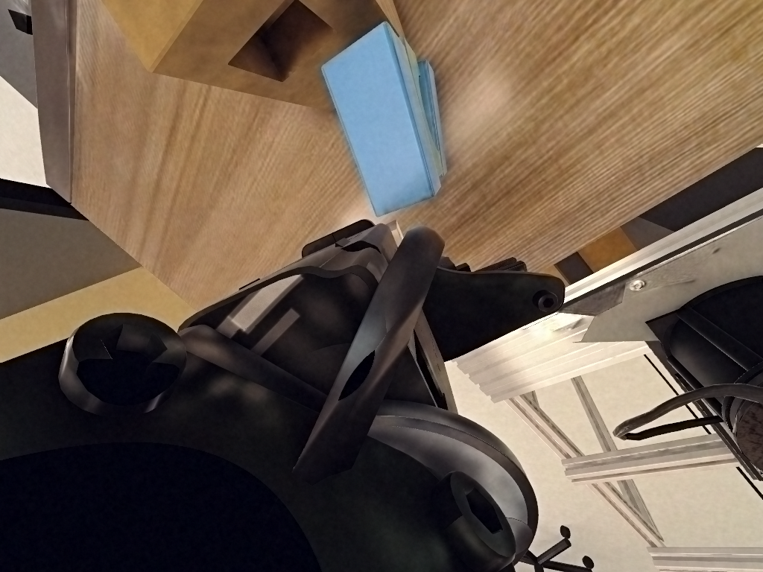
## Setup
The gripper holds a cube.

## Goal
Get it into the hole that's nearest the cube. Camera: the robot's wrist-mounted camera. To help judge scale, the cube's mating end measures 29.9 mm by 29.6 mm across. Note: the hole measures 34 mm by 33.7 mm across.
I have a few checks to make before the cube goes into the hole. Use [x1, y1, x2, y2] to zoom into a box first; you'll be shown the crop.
[140, 0, 560, 420]
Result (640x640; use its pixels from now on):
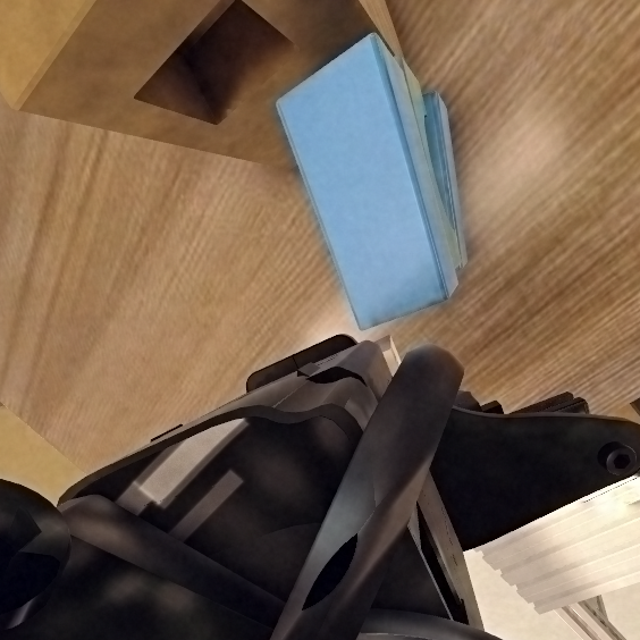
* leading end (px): (349, 359)
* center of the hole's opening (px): (222, 72)
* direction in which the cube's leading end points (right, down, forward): [-0.43, -0.84, -0.33]
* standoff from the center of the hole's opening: 81 mm
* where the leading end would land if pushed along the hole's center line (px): (210, 73)
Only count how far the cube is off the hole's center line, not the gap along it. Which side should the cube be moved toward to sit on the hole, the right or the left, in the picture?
right
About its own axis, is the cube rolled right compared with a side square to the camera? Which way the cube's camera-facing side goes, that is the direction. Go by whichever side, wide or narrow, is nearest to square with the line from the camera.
no
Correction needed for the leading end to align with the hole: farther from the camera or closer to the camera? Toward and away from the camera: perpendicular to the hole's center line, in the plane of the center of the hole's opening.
farther
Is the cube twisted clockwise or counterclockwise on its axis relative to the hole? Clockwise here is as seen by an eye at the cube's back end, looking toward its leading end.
clockwise
